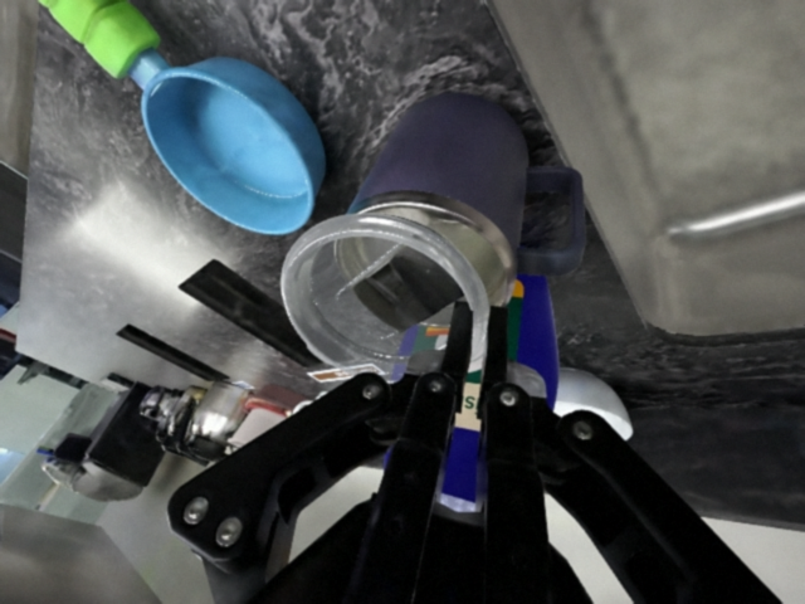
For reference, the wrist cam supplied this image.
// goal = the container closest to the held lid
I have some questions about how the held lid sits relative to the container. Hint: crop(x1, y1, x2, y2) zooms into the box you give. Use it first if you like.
crop(200, 80, 540, 420)
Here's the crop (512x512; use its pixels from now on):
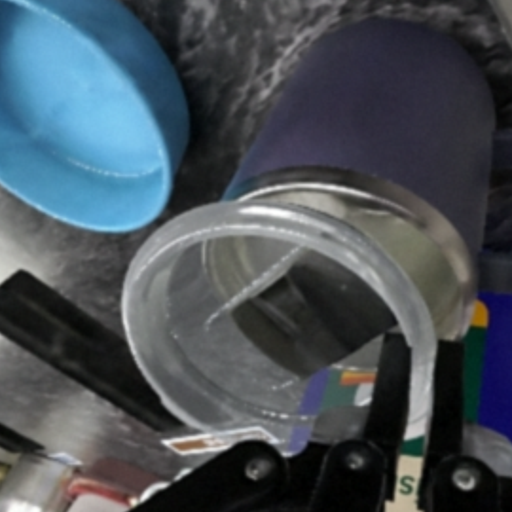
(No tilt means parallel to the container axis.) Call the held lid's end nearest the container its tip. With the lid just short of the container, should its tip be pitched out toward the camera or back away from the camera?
Out toward the camera
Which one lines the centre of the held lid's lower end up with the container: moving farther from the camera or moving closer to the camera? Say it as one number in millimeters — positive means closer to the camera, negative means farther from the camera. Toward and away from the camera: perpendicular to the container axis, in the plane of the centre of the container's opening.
-4.3
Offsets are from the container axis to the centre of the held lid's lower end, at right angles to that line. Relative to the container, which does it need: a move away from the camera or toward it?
away
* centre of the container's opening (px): (330, 297)
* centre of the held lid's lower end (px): (285, 320)
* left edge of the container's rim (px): (208, 254)
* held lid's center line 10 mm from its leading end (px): (276, 341)
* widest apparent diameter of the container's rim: 260 px
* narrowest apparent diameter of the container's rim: 164 px
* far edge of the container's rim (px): (305, 359)
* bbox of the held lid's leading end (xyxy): [161, 198, 417, 412]
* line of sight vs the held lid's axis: 40°
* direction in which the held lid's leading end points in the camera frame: [0.21, -0.61, 0.76]
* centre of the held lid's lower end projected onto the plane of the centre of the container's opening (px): (301, 278)
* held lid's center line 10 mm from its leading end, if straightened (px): (275, 347)
